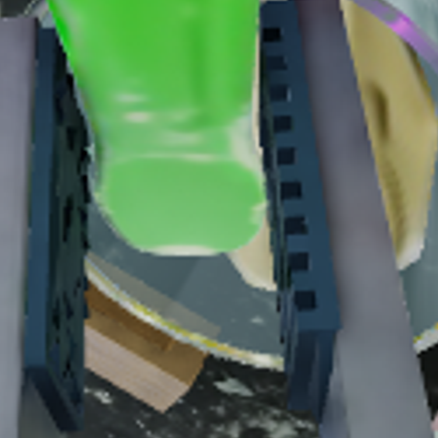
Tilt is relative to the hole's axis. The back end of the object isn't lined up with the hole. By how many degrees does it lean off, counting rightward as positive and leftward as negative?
-10°
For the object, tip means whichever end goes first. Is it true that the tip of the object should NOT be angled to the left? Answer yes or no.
no
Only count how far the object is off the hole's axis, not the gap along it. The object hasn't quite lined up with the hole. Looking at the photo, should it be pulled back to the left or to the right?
It should be pulled back to the left.
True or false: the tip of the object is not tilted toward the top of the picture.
False
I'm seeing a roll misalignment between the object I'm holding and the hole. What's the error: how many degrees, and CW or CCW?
30° CCW
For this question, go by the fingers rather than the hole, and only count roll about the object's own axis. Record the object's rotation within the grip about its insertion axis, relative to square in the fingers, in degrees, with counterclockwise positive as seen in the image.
-3°
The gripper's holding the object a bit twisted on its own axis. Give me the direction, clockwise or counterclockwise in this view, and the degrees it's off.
Clockwise, 3°
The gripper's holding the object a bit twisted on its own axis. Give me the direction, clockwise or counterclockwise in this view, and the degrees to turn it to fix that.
Counterclockwise, 3°
